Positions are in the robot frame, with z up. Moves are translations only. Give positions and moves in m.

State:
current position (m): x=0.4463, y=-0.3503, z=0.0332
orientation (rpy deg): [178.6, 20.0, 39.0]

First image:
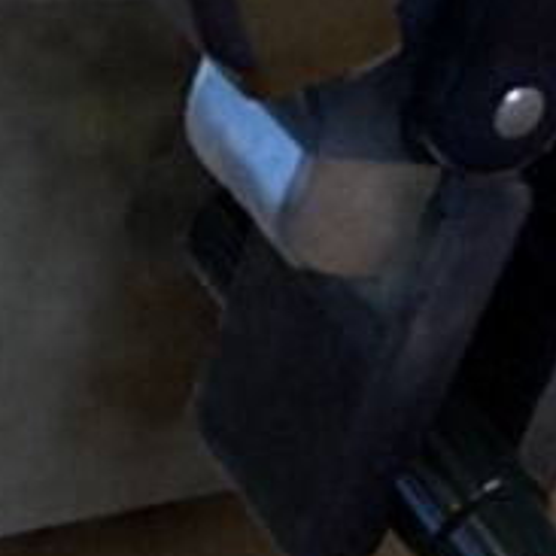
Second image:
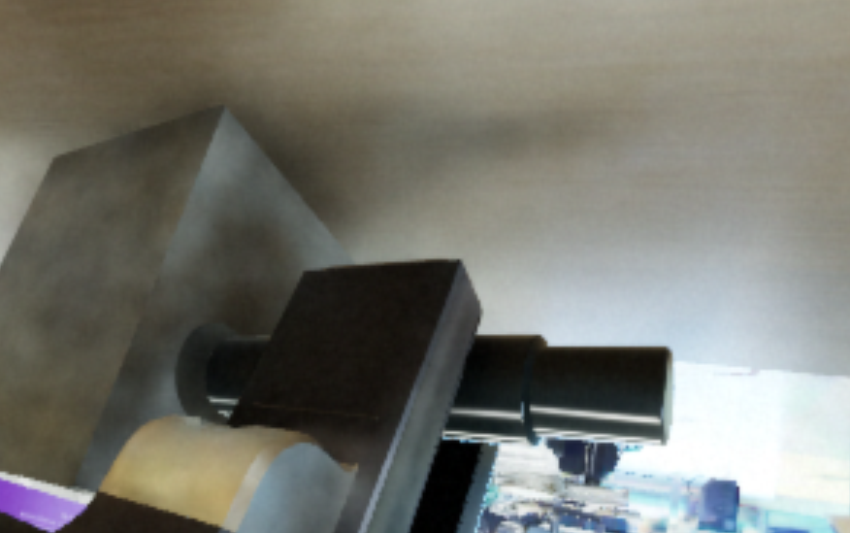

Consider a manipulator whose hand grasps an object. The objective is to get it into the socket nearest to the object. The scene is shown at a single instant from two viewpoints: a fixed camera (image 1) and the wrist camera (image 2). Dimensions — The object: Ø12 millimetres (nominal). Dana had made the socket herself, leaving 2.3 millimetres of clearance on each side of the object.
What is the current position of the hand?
x=0.4463, y=-0.3503, z=0.0332
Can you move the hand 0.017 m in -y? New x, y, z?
x=0.4463, y=-0.3673, z=0.0332
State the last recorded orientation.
[178.6, 20.0, 39.0]
